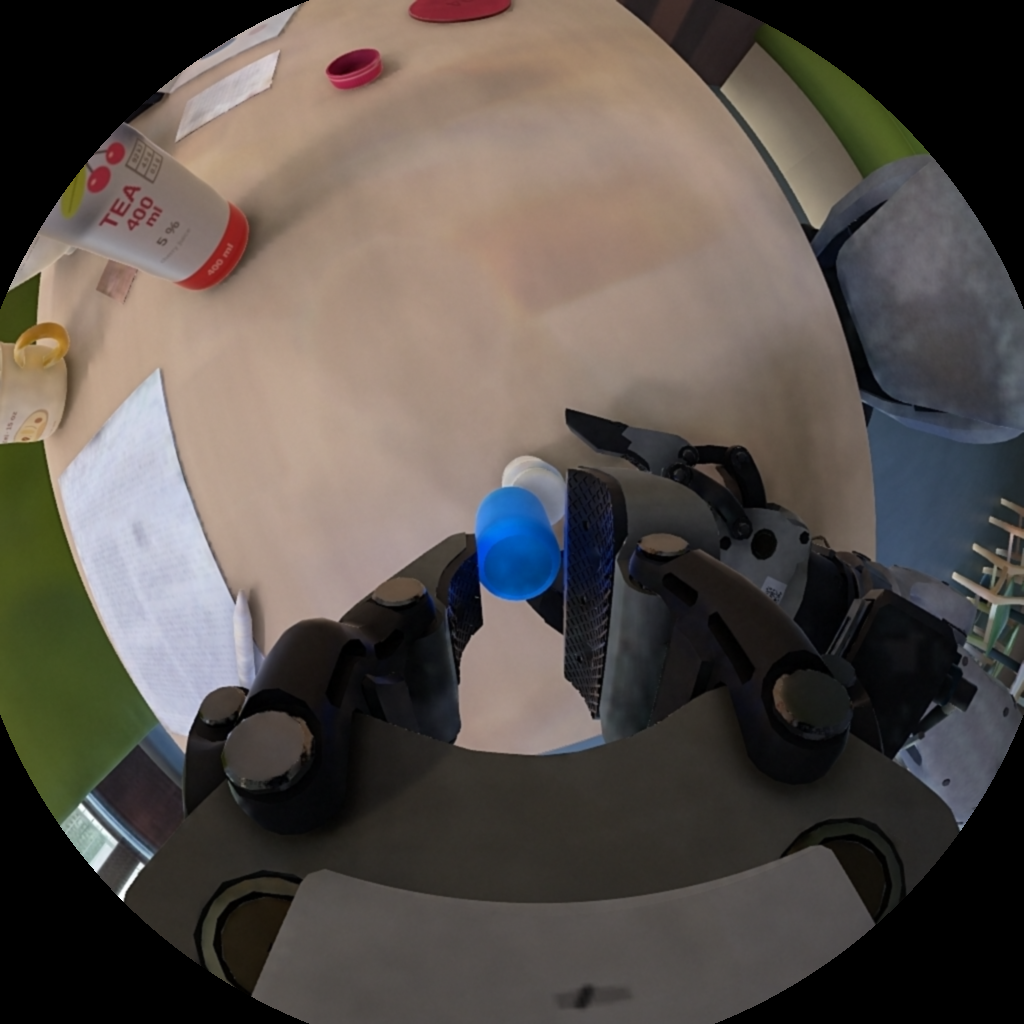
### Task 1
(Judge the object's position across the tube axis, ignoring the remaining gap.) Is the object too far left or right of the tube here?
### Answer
left

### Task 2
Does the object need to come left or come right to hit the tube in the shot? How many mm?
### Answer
Right, 10.6 mm

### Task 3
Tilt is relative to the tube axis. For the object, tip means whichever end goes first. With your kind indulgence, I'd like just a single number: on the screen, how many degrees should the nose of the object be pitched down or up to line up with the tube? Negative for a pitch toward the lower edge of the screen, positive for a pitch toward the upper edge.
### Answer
-7°

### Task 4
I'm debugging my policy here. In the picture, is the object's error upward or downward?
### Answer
Downward

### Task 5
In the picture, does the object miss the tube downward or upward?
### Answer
It misses downward in the picture.
